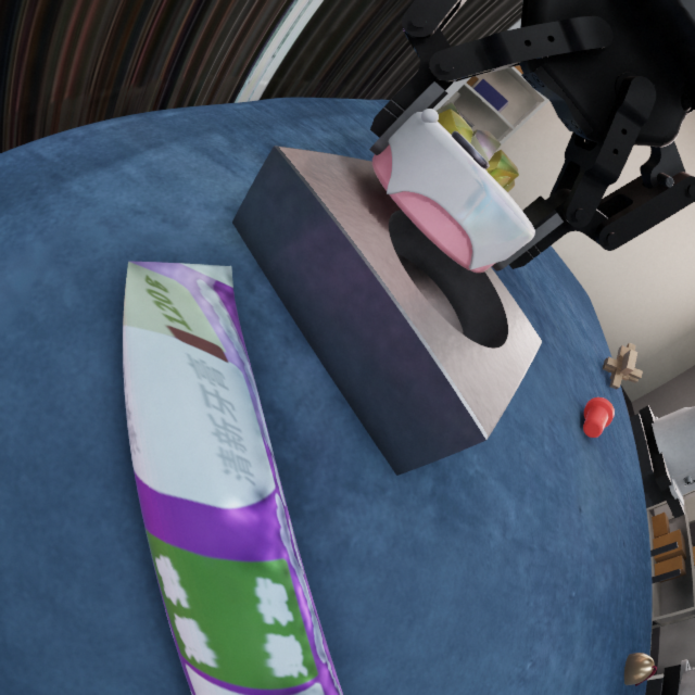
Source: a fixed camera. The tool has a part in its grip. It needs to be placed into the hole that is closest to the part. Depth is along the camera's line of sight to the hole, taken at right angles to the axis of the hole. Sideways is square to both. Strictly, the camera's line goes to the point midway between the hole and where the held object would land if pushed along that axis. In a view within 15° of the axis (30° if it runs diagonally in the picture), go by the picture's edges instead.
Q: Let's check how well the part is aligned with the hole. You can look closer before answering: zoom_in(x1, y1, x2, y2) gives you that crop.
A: zoom_in(295, 30, 695, 430)
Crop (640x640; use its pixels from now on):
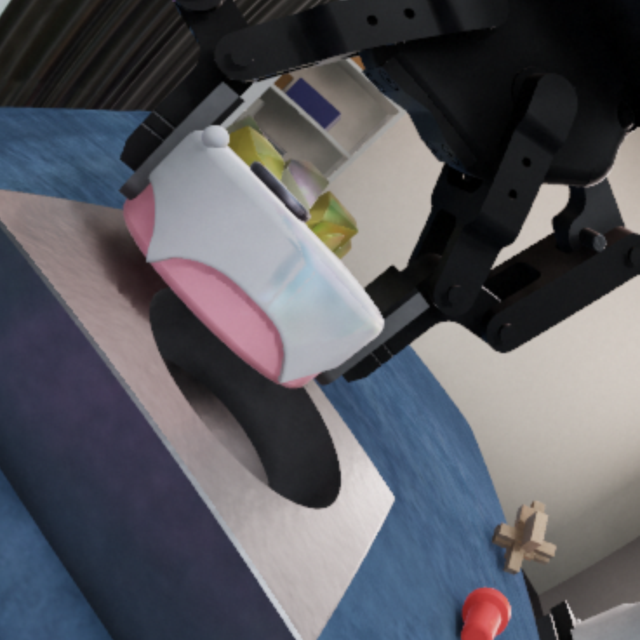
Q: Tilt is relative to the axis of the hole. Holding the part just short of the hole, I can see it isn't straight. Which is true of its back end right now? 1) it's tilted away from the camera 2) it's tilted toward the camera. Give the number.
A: 1
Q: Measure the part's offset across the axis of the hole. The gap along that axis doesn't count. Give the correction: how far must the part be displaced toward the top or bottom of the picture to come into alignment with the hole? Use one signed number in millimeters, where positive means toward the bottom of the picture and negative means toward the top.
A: +26.0 mm
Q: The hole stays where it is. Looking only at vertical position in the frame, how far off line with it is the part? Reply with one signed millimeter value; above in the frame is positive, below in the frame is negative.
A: +26.0 mm
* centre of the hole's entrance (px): (255, 389)
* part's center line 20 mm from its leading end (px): (270, 242)
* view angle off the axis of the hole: 69 degrees
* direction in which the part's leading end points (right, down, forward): [-0.62, 0.51, 0.60]
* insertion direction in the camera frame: [-0.56, 0.49, 0.67]
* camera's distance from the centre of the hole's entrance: 15.2 cm
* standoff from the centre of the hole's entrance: 7.9 mm
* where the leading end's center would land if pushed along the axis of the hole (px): (196, 310)
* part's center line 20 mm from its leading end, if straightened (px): (267, 241)
